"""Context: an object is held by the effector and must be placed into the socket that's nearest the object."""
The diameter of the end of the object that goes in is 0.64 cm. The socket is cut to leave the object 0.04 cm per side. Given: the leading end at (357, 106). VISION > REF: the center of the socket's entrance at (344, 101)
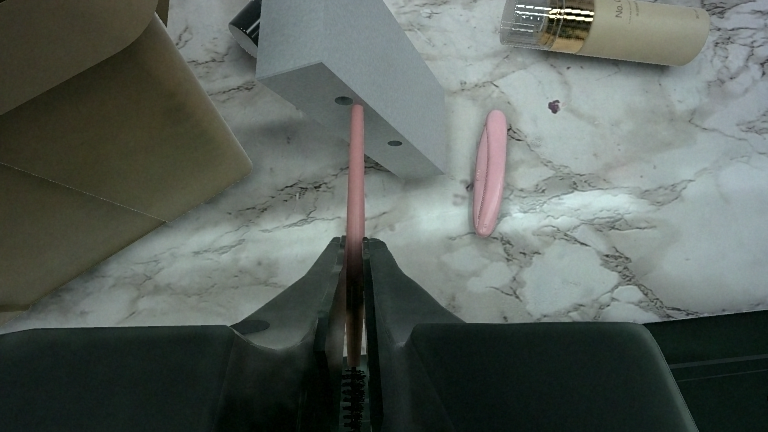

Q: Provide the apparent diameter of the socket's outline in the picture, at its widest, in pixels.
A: 19 px

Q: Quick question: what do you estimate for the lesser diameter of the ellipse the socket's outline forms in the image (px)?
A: 9 px

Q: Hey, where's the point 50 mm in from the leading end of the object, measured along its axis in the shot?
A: (355, 233)

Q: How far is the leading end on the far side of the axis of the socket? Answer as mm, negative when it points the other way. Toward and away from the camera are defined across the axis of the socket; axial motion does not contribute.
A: 1.8

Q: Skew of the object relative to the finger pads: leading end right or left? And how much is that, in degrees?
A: Right, 1°

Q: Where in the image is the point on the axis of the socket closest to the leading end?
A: (343, 103)

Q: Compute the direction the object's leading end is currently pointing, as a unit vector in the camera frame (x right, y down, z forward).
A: [0.00, -0.97, 0.22]

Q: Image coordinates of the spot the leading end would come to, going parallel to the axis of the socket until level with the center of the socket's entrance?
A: (357, 103)

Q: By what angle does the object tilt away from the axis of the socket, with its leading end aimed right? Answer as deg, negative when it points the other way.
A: -1
